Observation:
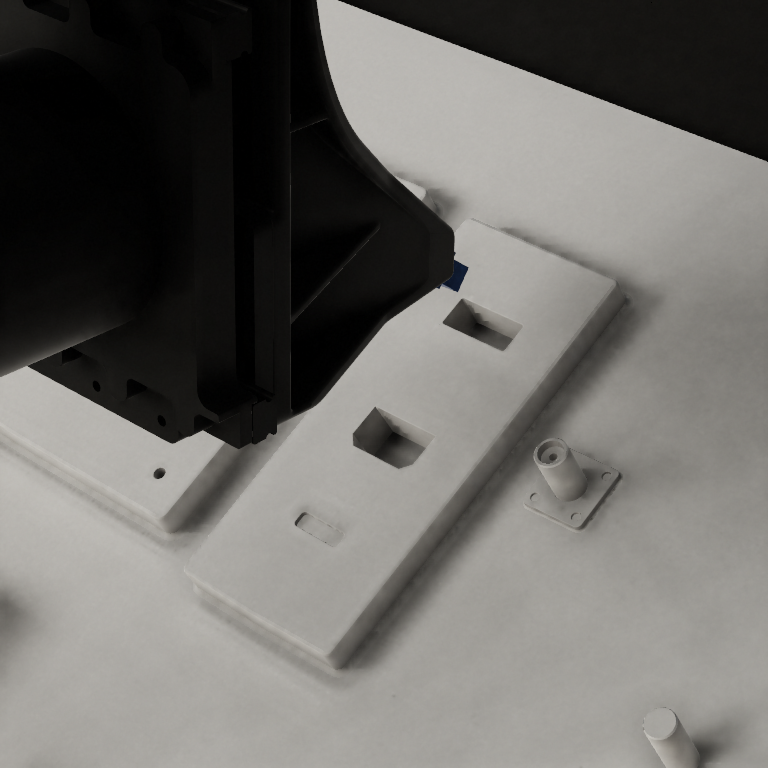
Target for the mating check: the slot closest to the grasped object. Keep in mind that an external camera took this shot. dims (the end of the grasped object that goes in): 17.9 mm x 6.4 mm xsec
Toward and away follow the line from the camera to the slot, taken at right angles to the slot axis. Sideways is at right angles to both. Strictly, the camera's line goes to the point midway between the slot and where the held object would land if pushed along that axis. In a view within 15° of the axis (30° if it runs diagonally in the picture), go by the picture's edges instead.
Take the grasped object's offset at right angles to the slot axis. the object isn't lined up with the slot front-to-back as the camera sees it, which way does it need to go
back, away from the camera
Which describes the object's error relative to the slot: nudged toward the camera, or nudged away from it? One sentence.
It's nudged toward the camera.
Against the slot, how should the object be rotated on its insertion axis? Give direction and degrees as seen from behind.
Clockwise 3°
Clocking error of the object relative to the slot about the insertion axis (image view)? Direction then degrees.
CCW 3 deg
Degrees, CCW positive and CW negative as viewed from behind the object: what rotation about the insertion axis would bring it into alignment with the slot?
-3°
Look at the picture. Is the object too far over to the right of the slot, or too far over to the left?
left
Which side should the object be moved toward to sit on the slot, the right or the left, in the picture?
right
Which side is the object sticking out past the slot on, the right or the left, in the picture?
left
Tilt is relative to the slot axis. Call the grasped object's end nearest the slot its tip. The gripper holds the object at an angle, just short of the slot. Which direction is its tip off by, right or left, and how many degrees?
Right, 19 degrees
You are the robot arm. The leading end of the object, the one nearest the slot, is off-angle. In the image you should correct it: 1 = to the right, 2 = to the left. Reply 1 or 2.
2
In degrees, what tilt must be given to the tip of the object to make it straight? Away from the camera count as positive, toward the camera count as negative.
-10°
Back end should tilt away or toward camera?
away
